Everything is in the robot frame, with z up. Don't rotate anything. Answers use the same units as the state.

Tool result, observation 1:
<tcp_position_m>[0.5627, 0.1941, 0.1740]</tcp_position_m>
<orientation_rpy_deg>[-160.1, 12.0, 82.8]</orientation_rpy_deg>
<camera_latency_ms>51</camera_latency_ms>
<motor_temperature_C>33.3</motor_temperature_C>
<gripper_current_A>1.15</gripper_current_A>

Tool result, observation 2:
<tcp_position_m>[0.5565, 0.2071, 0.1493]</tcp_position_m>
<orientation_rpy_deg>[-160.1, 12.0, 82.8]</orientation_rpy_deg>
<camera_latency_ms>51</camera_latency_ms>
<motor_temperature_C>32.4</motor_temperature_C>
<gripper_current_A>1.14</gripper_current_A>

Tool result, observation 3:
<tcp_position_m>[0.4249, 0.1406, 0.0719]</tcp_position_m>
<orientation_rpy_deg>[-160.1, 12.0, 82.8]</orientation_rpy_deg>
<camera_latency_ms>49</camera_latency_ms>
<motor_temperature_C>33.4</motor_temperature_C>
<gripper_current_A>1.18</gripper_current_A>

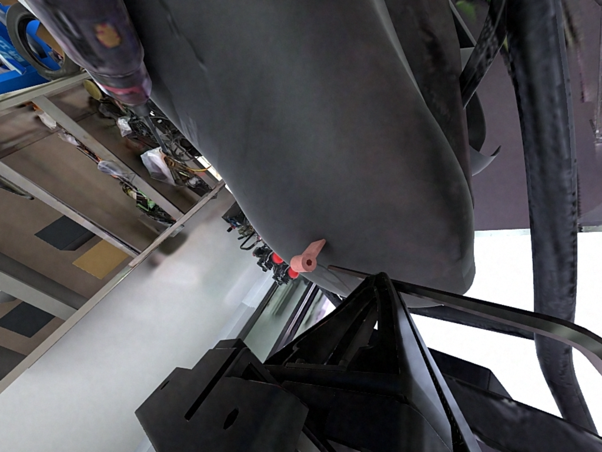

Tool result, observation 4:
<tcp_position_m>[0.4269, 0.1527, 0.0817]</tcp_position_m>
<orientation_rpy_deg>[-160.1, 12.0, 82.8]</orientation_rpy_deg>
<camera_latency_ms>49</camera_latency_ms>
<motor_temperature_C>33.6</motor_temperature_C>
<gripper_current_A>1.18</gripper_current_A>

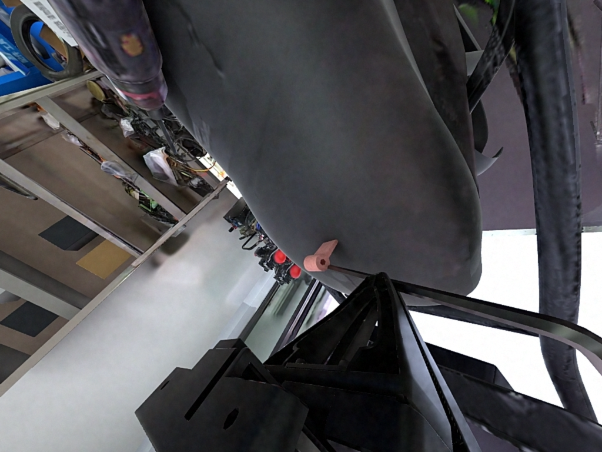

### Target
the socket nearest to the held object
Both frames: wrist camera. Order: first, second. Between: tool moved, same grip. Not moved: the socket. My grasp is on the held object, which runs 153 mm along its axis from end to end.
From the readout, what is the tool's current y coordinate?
0.1527 m
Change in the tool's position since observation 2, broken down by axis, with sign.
[-0.1296, -0.0544, -0.0676]
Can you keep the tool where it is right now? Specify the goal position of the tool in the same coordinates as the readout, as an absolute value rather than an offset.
[0.4269, 0.1527, 0.0817]
